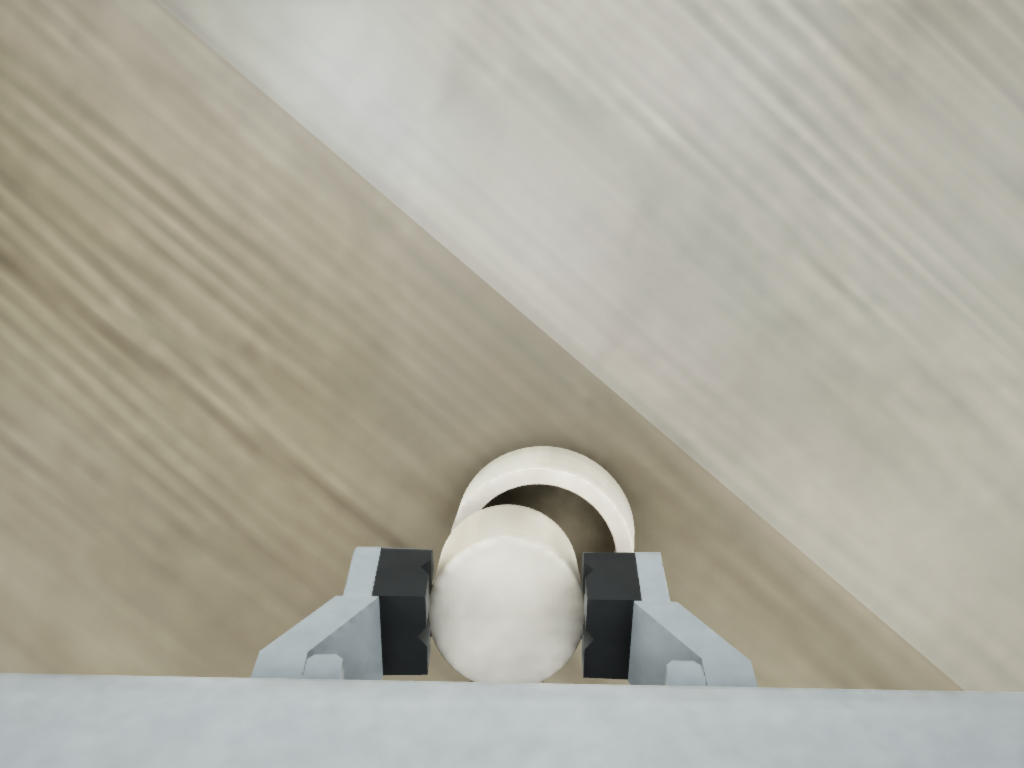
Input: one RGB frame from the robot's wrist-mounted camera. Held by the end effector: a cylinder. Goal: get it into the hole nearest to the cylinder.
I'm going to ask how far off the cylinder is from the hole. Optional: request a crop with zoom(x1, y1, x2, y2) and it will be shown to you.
zoom(310, 388, 690, 768)
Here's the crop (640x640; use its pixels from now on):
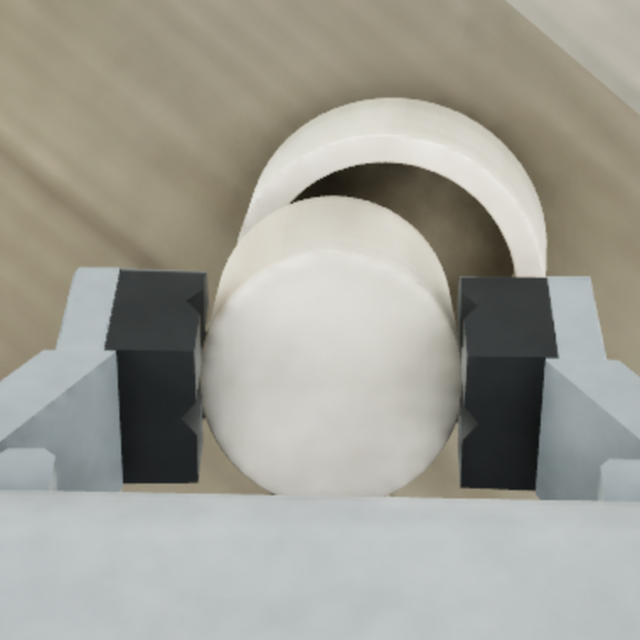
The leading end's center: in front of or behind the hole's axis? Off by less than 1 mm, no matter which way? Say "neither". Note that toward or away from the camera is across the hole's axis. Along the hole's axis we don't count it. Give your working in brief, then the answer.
Leading end at (333, 309), hole at (387, 283)
Gap along the axis ≈ 7.2 mm
Pushed straight in, it lands at (339, 284)
Its miss has a component of 11.6 px away from the viewer
Scale that way ≈ 7.12 px/mm
Offset = 11.6 / 7.12 = 1.6 mm
=> behind
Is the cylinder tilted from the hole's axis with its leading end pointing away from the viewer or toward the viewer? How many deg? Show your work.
Leading end at (333, 309)
20 mm back along its center line: (332, 357)
If it were straight, that would be at (314, 386)
The difference has a component of 30.1 px toward the viewer
At about 7.85 px/mm, that's 30.1 / 7.85 = 3.8 mm
Its tail end leans asin(3.8 / 20) = 11° that way, so its leading end points away from the viewer
=> 11 deg away
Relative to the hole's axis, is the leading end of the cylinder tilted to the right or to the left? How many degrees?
4 deg left
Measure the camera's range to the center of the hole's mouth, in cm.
24.5 cm
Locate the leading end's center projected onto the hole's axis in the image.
(382, 308)
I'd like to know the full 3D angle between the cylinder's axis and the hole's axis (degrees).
12
